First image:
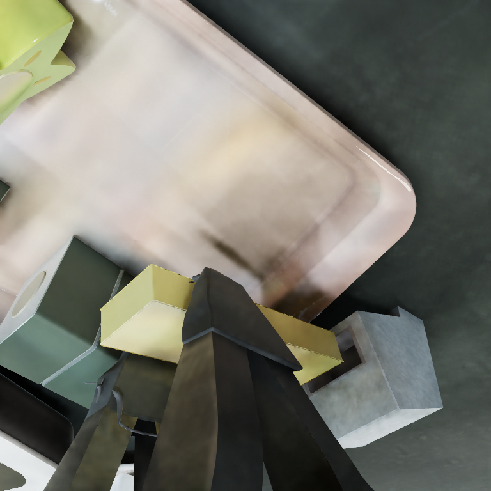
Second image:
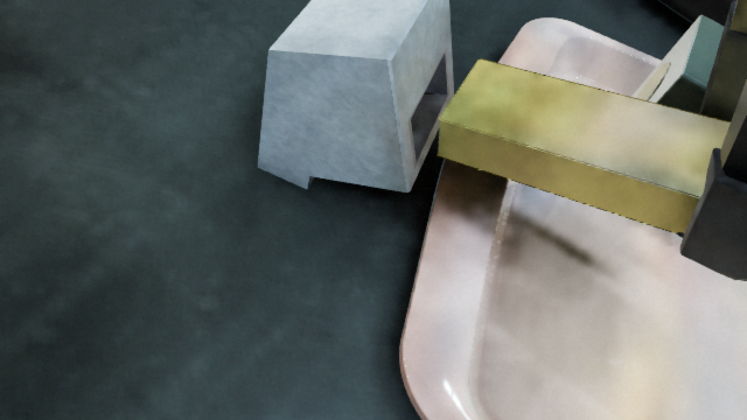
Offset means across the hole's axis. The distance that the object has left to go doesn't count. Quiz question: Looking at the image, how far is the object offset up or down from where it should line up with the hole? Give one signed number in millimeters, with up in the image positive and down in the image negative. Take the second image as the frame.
+0.7 mm
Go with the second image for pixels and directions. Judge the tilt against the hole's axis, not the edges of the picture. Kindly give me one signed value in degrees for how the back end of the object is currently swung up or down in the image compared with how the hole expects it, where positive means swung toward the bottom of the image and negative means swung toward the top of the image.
+9.5°
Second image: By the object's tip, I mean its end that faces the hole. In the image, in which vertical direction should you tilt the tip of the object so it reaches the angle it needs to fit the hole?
Down
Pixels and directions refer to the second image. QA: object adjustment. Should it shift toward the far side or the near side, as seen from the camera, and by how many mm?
Near side, 2.1 mm
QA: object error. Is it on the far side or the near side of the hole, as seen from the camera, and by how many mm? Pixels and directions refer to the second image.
Far side, 2.1 mm
